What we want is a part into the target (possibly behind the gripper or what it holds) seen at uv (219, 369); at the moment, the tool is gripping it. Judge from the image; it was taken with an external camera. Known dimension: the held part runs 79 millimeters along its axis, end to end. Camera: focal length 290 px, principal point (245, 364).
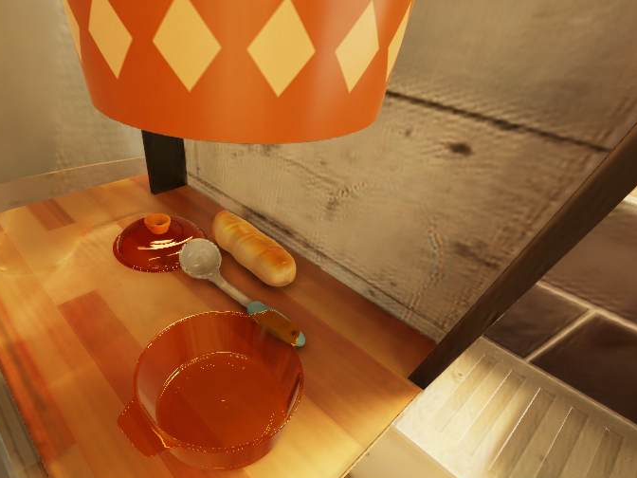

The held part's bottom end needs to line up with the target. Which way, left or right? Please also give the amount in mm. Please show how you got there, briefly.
Lower end at (237, 96), target at (219, 369)
Gap along the axis ≈ 101.2 mm
Pushed straight in, it lands at (234, 357)
Its miss has a component of 15.0 px right
Scale that way ≈ 1.97 px/mm
Offset = 15.0 / 1.97 = 7.6 mm
=> 7.6 mm left
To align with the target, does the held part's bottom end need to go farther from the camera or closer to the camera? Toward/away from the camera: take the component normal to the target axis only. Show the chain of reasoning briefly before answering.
Lower end at (237, 96), target at (219, 369)
Gap along the axis ≈ 101.2 mm
Pushed straight in, it lands at (234, 357)
Its miss has a component of 11.5 px farther from the camera
Scale that way ≈ 1.58 px/mm
Offset = 11.5 / 1.58 = 7.3 mm
=> Closer
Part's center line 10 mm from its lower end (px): (238, 32)
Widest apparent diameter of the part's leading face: 287 px
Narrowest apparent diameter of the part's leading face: 75 px
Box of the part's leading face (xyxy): [90, 69, 377, 145]
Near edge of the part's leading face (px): (245, 145)
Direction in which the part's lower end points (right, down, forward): [-0.04, 0.60, 0.80]
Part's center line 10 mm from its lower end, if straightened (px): (238, 32)
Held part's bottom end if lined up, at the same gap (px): (204, 104)
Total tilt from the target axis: 1 degree
